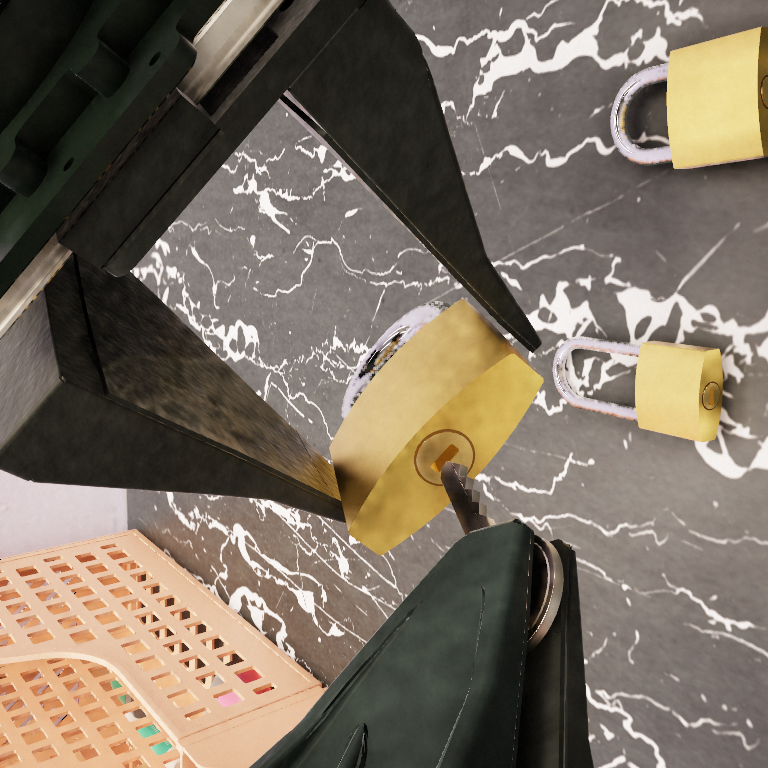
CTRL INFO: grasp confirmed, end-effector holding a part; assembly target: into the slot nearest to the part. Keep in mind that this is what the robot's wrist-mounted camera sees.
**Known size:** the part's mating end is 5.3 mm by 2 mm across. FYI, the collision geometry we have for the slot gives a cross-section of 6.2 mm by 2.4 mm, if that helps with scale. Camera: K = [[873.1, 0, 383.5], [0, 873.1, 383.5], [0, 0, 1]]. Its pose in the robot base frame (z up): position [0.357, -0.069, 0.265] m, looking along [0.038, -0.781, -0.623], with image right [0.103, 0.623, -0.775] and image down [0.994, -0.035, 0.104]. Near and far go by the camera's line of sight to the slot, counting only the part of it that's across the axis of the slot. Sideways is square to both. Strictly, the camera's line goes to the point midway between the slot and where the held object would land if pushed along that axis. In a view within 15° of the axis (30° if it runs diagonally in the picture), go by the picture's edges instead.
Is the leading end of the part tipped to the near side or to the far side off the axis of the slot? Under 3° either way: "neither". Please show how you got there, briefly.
If it were straight, the part would be seen about 29° from end-on
It's seen about 40° from end-on
Its back end leans 40 - 29 = 11° to the far side, so its leading end points to the near side
Answer: Near side
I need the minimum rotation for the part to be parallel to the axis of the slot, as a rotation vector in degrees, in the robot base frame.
[3, -6, 9]
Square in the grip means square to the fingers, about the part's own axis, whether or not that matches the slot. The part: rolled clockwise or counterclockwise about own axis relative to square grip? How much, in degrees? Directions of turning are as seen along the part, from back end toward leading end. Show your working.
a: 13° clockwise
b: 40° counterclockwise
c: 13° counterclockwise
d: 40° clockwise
Across its leading end, its midline runs from [441, 473] to [452, 458]
Square in the fingers, that would run from [440, 472] to [454, 459]
So it's rolled about 13° counterclockwise
Answer: c
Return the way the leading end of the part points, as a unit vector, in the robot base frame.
[-0.49, -0.77, -0.40]
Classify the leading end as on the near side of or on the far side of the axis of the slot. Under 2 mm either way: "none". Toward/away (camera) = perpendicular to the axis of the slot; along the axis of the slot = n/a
Near side
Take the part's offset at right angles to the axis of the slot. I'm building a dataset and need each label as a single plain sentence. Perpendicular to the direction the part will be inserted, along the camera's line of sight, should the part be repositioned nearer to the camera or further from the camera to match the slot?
It should be repositioned further from the camera.
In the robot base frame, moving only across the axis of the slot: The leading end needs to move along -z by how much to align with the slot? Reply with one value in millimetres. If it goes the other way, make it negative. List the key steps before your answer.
Move right ≈ 0.3 mm, along [-0.37, 0.58, -0.72]
Move to the far side ≈ 4.3 mm, along [0.87, -0.05, -0.49]
z: 0.3 × -0.72 + 4.3 × -0.49 = -2.3 mm
Answer: 2.3
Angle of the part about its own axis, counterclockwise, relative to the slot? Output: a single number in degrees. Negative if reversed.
11
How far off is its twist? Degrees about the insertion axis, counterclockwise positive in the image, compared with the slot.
+11
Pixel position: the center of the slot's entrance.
[444, 458]
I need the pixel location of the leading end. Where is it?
[447, 466]
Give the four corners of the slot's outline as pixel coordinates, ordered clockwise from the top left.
[451, 442], [460, 449], [438, 473], [429, 467]
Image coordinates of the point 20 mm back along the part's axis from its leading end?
[482, 540]
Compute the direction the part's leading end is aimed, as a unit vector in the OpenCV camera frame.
[-0.22, -0.51, 0.84]
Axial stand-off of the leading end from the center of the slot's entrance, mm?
10.8 mm
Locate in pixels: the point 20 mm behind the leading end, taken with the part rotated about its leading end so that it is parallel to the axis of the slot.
[476, 521]
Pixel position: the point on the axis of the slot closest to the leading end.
[458, 484]
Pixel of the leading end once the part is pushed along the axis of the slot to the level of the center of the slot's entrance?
[434, 441]
